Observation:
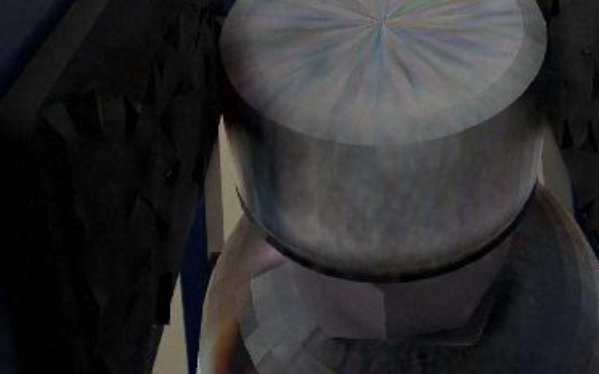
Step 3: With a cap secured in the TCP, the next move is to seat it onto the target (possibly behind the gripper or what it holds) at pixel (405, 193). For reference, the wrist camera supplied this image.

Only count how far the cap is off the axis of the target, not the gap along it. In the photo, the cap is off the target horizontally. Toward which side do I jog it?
The right side
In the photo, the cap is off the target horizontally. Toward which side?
The left side
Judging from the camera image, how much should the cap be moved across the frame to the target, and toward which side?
2.2 mm toward the right
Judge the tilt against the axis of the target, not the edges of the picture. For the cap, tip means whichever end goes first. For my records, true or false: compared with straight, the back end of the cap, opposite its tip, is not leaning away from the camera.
False
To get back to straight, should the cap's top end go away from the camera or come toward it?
Toward
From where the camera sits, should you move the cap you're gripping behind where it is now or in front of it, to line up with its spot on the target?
Behind
